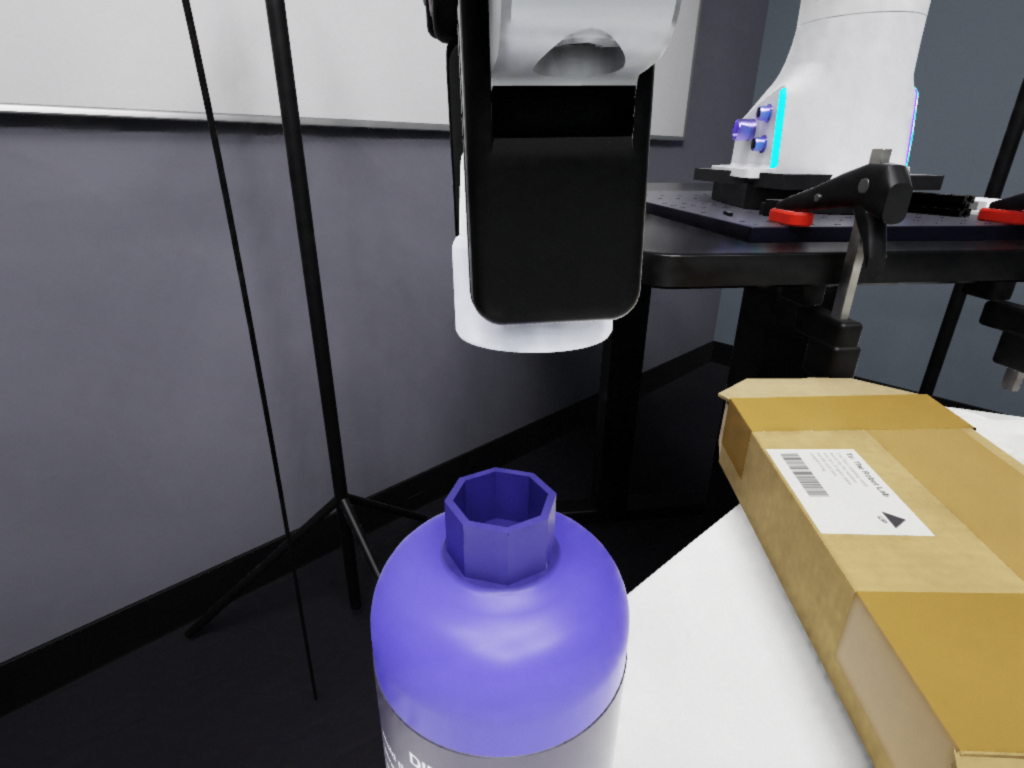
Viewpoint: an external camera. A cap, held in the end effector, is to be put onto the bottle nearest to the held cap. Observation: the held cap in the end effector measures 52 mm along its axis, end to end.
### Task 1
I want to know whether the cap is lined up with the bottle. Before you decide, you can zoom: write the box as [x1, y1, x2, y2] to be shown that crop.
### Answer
[290, 300, 640, 650]
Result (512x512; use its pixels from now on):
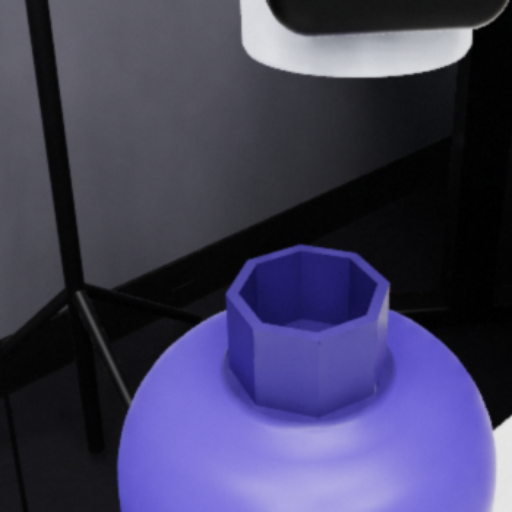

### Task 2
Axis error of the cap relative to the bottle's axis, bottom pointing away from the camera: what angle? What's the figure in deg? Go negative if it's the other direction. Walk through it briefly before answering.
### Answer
If it were straight, the cap would be seen about 73° from end-on
It's seen about 75° from end-on
Its top leans 75 - 73 = 2° farther from the camera, so its bottom points closer to the camera
So: -2

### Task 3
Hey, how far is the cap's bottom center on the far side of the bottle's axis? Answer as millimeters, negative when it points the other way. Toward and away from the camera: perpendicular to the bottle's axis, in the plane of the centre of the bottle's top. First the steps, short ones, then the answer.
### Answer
Bottom at [356, 44], bottle at [309, 288]
Gap along the axis ≈ 29.6 mm
Pushed straight on, it lands at [350, 271]
Its miss has a component of 17.4 px farther from the camera
Scale that way ≈ 4.66 px/mm
Offset = 17.4 / 4.66 = 3.7 mm
So: 3.7

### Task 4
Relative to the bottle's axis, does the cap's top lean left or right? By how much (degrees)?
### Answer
Left, 1 degree

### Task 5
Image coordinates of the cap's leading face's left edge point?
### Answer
[243, 45]

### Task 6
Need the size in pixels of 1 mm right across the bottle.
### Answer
8.3

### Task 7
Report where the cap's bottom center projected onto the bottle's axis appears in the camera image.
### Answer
[310, 54]
